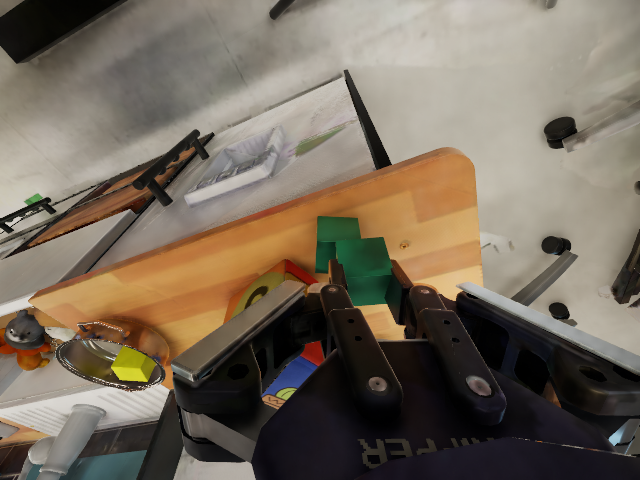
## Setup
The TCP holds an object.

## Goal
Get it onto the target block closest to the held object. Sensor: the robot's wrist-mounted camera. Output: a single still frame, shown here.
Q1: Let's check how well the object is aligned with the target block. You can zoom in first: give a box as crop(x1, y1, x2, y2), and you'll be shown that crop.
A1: crop(300, 180, 460, 340)
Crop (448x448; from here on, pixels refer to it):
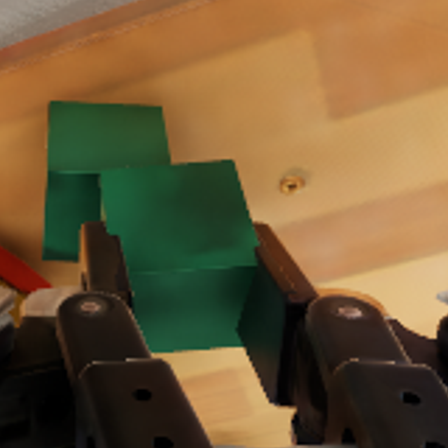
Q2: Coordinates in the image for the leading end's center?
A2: (165, 208)
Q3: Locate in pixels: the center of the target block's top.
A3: (105, 221)
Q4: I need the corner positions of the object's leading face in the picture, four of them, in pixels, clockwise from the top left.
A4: (99, 168), (234, 157), (223, 243), (103, 252)
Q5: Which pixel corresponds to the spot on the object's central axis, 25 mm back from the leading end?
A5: (182, 297)
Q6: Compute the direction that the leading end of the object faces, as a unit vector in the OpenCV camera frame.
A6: [-0.04, -0.71, 0.71]
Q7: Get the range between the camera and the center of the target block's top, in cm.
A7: 18.9 cm
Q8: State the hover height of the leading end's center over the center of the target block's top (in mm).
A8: 3 mm
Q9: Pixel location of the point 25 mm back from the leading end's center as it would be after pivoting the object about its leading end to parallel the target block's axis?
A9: (177, 289)
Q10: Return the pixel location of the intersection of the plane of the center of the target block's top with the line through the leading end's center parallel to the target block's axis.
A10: (163, 199)
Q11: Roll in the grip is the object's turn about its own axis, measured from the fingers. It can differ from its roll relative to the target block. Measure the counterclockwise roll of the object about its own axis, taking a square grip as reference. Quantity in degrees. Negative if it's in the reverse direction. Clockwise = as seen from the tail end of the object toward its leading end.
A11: 6
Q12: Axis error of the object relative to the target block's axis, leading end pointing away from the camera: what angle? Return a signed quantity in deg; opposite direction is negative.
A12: -7
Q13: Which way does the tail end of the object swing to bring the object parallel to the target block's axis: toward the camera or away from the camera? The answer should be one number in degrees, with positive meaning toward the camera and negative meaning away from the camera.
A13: 7
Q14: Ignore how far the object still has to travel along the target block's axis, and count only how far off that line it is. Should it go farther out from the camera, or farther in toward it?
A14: Farther out from the camera, 5 mm.
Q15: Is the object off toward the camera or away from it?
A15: toward
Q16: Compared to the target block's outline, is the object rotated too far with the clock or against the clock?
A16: against
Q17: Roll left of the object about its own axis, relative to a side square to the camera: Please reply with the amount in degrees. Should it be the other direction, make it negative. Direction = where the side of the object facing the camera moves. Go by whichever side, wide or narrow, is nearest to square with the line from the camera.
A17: -9
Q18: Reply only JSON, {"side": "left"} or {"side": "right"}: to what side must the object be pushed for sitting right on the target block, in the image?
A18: {"side": "left"}
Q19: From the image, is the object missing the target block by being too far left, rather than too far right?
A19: No
